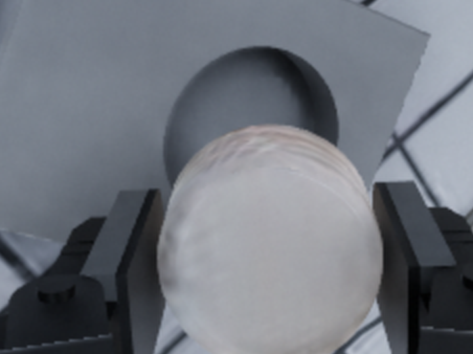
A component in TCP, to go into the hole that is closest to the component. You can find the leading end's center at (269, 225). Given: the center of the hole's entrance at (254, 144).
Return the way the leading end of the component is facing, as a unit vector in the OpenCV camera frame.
[0.04, -0.30, 0.95]
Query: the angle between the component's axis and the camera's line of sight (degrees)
23.5
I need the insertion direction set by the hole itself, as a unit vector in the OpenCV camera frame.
[-0.36, -0.23, 0.90]
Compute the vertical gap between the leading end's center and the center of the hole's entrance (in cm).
3.10
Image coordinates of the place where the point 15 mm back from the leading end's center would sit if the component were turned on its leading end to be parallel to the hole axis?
(304, 254)
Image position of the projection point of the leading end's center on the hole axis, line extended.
(318, 183)
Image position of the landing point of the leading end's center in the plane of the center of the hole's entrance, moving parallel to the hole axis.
(211, 178)
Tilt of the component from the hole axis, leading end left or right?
right
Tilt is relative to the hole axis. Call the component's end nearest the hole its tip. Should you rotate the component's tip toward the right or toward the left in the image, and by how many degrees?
Toward the left, 23.6°
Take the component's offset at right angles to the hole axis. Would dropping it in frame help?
No
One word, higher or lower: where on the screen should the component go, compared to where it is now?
higher
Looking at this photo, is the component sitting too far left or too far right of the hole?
It's sitting too far left.
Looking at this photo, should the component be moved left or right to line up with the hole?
It should be moved right.
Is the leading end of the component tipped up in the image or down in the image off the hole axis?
up
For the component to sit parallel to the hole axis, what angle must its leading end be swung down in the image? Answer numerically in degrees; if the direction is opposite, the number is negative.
3.2
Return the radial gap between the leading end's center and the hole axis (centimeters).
1.22
